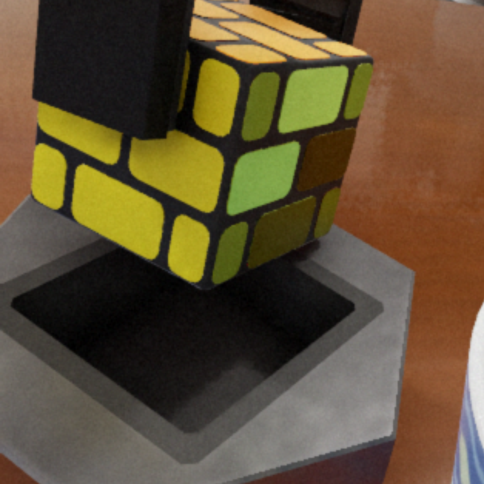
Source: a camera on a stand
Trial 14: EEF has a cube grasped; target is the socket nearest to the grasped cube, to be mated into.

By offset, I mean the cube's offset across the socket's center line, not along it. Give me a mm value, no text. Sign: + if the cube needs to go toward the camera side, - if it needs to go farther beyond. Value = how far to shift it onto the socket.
25.3
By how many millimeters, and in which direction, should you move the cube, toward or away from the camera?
25.3 mm toward the camera
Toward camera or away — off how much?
25.3 mm away from the camera.
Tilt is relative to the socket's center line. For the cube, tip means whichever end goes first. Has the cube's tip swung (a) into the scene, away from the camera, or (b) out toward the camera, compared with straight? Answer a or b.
b
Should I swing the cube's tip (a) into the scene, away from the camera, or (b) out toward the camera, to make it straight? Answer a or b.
a
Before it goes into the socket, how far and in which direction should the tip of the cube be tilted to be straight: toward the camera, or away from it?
11° away from the camera
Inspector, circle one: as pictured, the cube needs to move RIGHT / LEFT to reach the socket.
Right
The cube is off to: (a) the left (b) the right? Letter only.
a
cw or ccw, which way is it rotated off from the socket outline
ccw
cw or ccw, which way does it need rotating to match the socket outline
cw
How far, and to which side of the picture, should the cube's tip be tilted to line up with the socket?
7° to the right
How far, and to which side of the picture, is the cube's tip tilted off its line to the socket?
7° to the left
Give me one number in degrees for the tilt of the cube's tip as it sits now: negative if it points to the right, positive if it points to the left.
+7°
